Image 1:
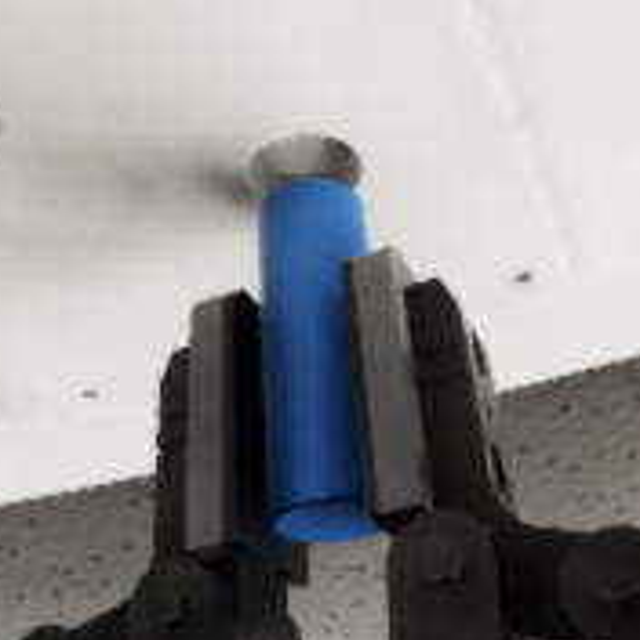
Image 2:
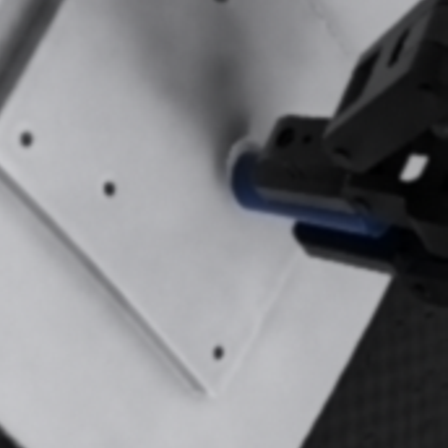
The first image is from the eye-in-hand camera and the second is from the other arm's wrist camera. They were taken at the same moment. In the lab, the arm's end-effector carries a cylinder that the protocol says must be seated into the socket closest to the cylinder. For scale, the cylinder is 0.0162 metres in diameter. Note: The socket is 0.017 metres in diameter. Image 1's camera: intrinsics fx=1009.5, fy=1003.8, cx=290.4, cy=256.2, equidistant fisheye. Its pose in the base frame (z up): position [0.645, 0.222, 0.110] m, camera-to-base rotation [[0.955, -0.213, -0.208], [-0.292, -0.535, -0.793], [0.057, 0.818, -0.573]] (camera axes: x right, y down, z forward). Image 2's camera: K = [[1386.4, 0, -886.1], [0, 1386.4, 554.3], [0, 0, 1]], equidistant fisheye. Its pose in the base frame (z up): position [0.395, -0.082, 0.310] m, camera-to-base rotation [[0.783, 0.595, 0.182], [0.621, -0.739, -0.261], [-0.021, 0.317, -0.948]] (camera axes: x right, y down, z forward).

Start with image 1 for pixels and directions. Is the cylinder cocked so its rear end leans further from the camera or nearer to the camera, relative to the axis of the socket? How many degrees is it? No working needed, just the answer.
0°
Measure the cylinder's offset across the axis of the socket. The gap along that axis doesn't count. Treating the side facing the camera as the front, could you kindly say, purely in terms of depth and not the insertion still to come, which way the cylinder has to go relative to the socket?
Toward the front
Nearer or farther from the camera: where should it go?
nearer
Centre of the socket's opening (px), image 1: (304,174)
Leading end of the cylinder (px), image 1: (310,210)
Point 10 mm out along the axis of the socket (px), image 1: (308,227)
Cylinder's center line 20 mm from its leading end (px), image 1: (319,325)
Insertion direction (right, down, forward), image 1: [-0.06, -0.82, 0.57]
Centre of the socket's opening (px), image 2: (248,169)
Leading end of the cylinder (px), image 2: (250,180)
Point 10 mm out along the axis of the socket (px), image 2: (272,173)
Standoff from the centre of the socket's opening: 4 mm
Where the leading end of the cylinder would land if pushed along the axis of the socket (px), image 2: (240,178)
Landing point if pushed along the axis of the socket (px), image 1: (308,190)
